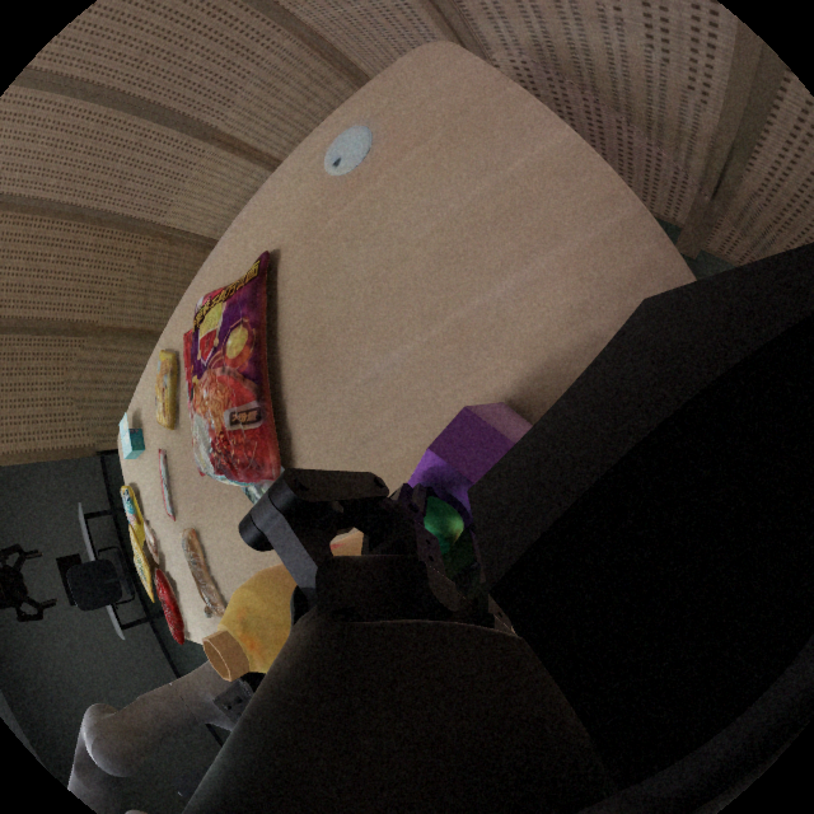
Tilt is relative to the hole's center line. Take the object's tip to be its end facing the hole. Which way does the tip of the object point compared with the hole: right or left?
Left

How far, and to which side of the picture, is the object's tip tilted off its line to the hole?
3° to the left

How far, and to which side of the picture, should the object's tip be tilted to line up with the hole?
3° to the right
